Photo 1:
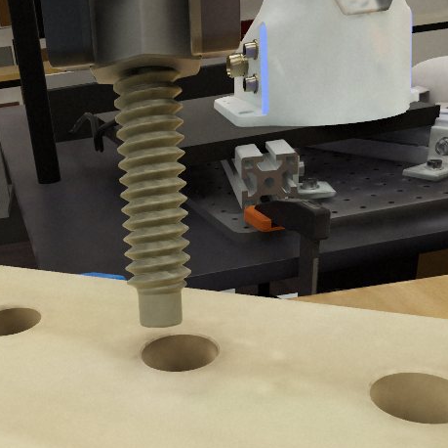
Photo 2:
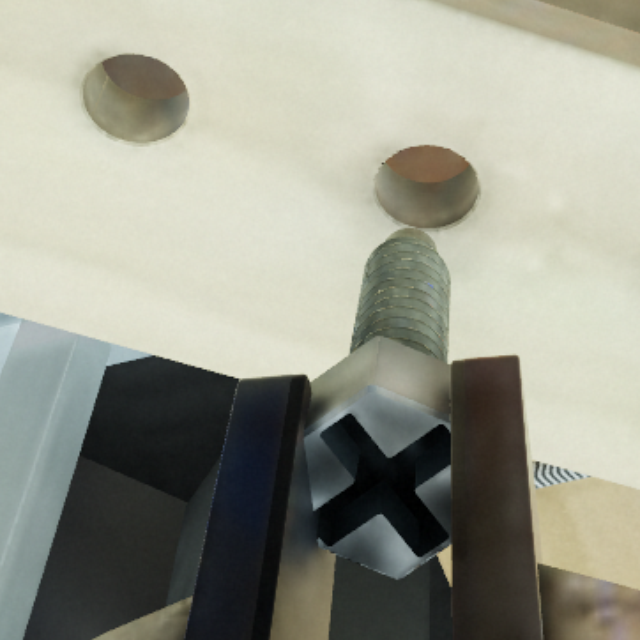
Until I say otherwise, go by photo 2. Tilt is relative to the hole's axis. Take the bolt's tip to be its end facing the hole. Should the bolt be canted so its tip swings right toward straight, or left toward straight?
Left
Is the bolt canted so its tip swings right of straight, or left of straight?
Right
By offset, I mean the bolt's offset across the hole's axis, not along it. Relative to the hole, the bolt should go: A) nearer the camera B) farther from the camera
A
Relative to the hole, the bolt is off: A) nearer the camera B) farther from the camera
B
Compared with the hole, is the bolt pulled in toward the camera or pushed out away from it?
Pushed out
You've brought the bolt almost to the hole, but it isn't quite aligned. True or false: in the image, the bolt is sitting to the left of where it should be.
True
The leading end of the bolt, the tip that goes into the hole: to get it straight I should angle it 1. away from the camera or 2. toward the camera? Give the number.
2
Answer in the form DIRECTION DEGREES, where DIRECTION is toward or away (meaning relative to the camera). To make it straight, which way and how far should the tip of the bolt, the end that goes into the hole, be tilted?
toward 17.3
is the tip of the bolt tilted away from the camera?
yes
